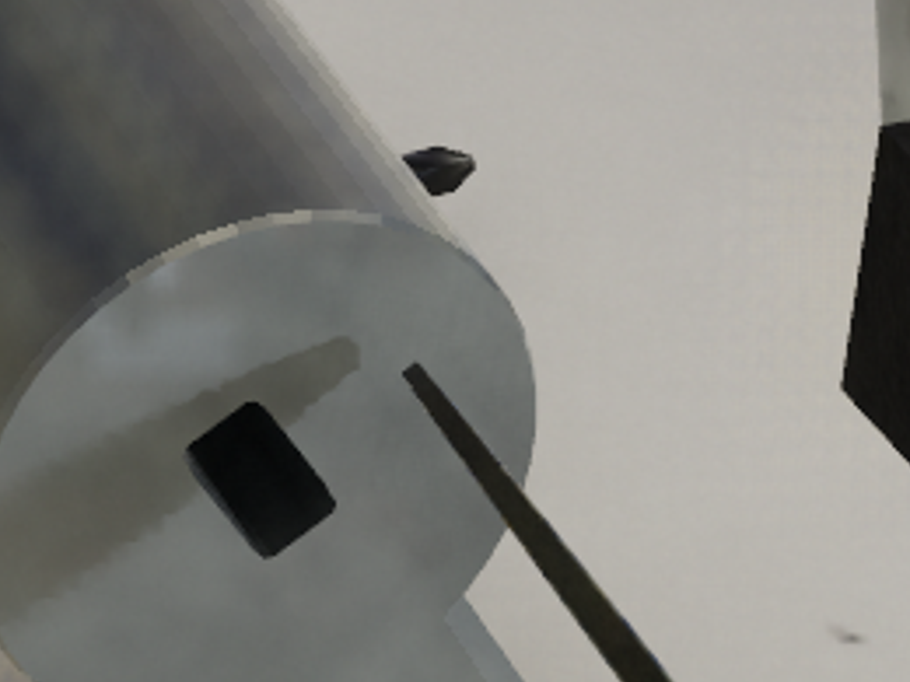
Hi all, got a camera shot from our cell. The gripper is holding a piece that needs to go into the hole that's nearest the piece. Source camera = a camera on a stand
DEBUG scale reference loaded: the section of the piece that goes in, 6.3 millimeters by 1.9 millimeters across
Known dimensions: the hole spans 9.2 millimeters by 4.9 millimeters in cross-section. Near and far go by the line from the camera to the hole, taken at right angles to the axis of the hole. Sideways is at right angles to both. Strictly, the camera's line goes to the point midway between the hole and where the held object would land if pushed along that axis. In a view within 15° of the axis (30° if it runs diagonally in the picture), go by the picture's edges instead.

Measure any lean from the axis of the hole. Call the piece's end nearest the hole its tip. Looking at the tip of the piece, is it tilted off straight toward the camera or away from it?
Toward
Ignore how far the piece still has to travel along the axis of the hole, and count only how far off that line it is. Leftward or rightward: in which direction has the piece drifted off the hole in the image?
Rightward
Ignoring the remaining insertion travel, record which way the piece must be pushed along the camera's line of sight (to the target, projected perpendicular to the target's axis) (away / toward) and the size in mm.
Away, 3.1 mm
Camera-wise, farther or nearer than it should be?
Nearer
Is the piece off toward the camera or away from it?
toward
